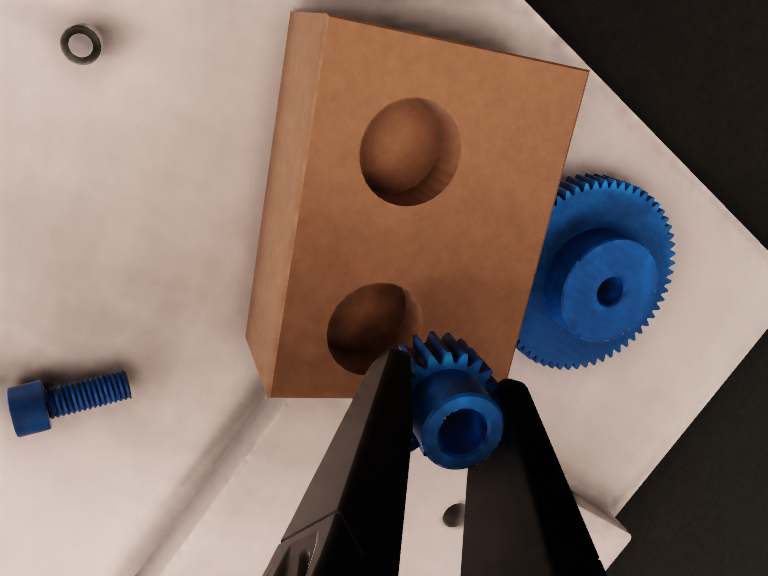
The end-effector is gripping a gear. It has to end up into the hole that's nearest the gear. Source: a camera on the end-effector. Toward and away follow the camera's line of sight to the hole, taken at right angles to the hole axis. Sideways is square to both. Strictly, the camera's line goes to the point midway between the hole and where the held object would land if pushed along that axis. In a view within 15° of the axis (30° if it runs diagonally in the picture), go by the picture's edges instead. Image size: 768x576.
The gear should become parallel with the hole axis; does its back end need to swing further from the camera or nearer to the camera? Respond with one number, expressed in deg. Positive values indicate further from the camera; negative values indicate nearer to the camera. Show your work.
If it were straight, the gear would be seen about 37° from end-on
It's seen about 31° from end-on
Its back end leans 37 - 31 = 6° nearer to the camera, so its leading end points further from the camera
=> 6
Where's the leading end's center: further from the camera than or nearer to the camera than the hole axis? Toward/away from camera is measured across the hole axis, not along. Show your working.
Leading end at [429, 381], hole at [376, 330]
Gap along the axis ≈ 31.8 mm
Pushed straight in, it lands at [379, 320]
Its miss has a component of 5.9 px nearer to the camera
Scale that way ≈ 3.58 px/mm
Offset = 5.9 / 3.58 = 1.6 mm
=> nearer
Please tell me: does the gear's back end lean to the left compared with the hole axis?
yes
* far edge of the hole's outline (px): [402, 363]
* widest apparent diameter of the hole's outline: 101 px
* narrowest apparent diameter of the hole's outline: 86 px
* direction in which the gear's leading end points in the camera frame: [-0.24, -0.31, 0.92]
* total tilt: 6°
